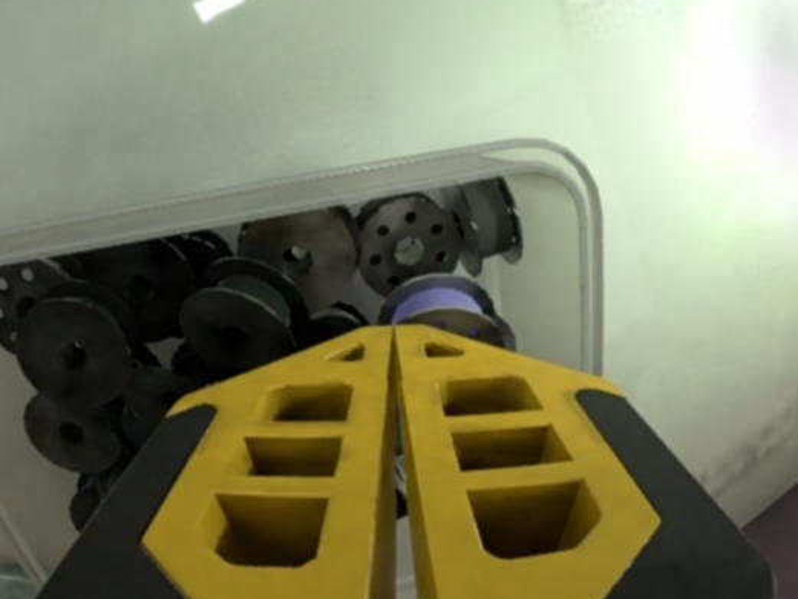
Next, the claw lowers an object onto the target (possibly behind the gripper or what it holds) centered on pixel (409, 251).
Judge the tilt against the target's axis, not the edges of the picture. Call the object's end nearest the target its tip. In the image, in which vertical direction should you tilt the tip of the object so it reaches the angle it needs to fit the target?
Down

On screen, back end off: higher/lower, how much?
Lower, 17°

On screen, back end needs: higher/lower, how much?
Higher, 17°

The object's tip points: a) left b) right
b

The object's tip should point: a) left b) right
a

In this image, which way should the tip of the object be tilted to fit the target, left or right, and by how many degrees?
Left, 9 degrees

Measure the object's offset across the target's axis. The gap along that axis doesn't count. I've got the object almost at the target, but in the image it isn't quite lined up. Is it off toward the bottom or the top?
bottom

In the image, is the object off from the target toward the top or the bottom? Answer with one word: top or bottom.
bottom

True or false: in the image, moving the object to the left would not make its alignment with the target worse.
True

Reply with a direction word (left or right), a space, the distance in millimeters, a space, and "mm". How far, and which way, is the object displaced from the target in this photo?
right 1 mm
